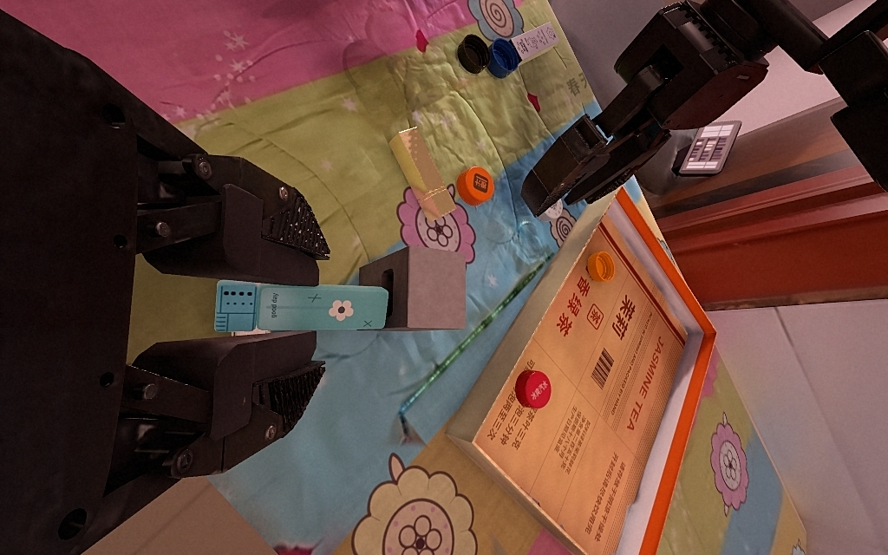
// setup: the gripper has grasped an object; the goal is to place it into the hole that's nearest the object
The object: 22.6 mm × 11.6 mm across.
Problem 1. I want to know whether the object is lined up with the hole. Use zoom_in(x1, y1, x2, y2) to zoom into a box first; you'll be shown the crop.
zoom_in(210, 180, 430, 400)
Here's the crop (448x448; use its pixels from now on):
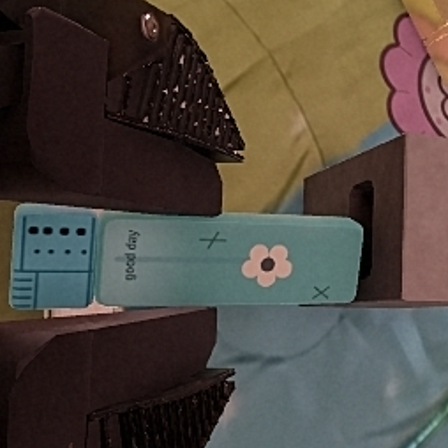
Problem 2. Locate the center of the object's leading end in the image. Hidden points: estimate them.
(355, 260)
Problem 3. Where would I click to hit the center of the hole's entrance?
(360, 230)
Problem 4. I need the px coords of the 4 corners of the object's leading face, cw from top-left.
(353, 217), (367, 226), (357, 303), (344, 292)
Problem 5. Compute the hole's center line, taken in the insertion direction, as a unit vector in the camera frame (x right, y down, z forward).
[0.84, 0.09, 0.53]
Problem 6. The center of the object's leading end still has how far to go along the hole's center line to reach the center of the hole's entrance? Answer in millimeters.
1.7 mm
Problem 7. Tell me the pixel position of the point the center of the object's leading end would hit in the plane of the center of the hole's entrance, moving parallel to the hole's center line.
(360, 260)
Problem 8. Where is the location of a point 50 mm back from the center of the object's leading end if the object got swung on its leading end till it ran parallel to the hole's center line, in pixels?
(165, 249)
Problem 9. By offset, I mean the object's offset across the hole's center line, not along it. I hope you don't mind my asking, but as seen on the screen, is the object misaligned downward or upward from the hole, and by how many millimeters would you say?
Downward, 8.3 mm
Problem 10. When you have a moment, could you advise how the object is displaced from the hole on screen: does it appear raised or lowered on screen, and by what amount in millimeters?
Lowered, 8.3 mm
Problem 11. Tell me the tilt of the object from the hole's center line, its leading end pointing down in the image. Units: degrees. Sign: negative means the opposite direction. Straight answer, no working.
-2
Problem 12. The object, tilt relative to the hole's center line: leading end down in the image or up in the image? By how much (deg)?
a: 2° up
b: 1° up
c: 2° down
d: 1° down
a
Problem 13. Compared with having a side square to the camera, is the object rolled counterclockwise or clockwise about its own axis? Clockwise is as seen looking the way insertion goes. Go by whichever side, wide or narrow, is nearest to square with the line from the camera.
clockwise
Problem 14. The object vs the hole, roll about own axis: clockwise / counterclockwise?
clockwise
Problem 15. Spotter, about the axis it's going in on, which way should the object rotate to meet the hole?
Counterclockwise
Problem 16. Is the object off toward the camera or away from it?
toward
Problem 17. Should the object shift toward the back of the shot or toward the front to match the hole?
Toward the back
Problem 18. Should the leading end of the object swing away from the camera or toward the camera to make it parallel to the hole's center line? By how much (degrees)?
away, 2°
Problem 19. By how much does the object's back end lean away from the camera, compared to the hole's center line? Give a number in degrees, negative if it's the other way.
2
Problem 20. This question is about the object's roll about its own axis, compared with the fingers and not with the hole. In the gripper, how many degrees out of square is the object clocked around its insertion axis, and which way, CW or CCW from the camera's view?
15° CW
